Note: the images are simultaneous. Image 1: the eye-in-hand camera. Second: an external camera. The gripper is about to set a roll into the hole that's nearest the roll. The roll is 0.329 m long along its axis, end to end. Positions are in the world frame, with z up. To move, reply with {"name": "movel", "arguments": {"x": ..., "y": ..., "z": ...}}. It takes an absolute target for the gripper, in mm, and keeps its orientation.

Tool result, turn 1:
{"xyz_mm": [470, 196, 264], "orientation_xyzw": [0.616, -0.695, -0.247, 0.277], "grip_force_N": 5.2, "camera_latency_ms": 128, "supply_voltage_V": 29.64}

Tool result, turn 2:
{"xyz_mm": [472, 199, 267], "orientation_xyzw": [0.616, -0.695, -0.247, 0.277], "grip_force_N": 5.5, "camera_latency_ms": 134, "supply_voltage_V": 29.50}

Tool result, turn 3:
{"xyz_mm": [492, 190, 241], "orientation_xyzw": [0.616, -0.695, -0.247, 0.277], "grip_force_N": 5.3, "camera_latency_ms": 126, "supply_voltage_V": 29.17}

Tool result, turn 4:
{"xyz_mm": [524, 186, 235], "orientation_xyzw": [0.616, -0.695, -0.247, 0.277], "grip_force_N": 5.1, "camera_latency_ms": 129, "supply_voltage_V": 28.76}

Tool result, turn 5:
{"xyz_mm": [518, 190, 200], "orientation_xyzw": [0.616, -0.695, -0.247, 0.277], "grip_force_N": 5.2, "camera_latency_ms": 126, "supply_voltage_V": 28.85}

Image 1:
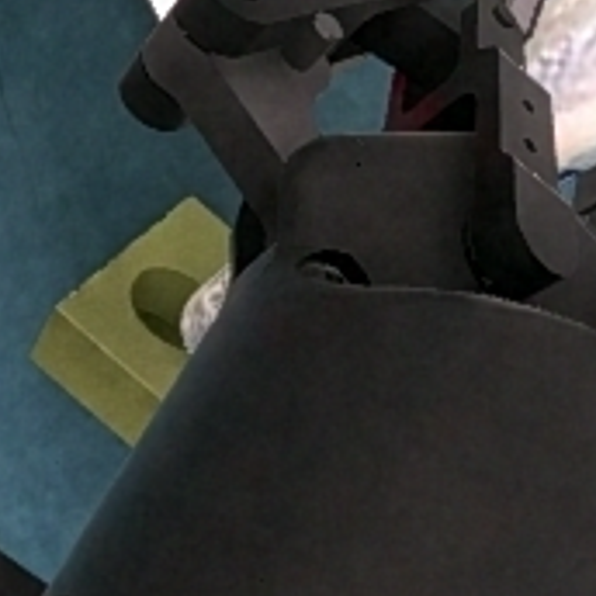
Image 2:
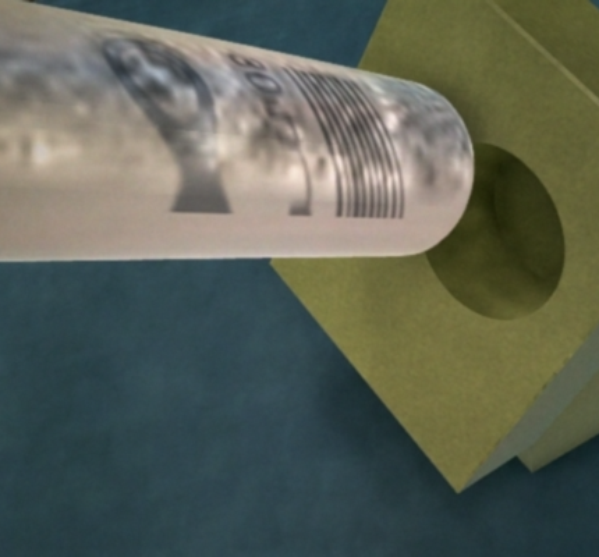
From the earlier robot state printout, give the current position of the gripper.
[518, 190, 200]

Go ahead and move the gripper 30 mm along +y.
{"name": "movel", "arguments": {"x": 518, "y": 220, "z": 200}}

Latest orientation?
[0.616, -0.695, -0.247, 0.277]

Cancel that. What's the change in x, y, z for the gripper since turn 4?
[-6, 4, -35]
